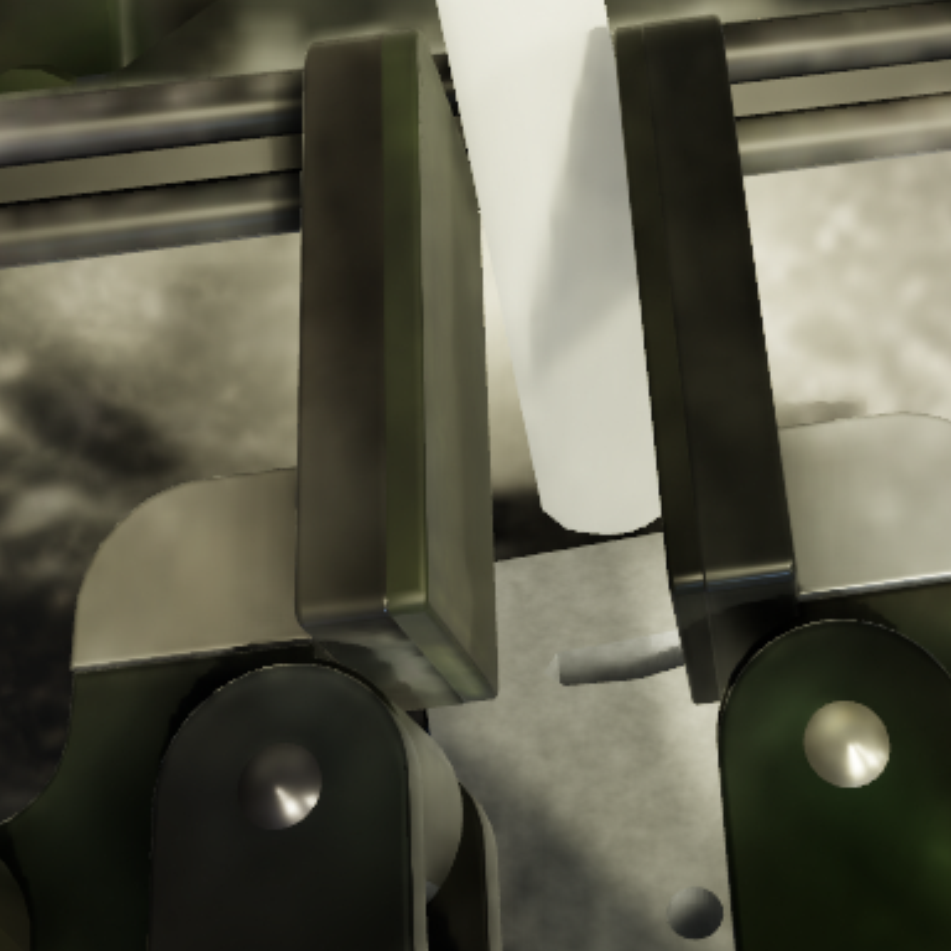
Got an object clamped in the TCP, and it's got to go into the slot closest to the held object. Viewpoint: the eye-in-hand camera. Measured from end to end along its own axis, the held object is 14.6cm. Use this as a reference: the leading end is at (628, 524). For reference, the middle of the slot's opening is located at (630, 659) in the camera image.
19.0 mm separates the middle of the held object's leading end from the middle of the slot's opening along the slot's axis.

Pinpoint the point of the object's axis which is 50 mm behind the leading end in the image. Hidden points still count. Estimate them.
(521, 87)
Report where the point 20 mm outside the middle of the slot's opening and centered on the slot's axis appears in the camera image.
(623, 516)
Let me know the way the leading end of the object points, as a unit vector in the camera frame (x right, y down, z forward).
[0.10, 0.62, 0.78]
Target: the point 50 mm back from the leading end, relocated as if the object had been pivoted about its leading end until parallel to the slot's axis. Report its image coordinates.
(604, 15)
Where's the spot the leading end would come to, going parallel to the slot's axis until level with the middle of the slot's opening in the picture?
(634, 659)
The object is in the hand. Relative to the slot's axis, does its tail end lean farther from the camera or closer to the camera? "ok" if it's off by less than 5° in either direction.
closer
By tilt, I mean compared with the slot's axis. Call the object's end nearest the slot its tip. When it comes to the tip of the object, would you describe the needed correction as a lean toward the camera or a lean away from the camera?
Toward
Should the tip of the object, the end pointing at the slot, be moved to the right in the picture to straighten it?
No
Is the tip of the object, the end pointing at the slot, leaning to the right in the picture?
Yes
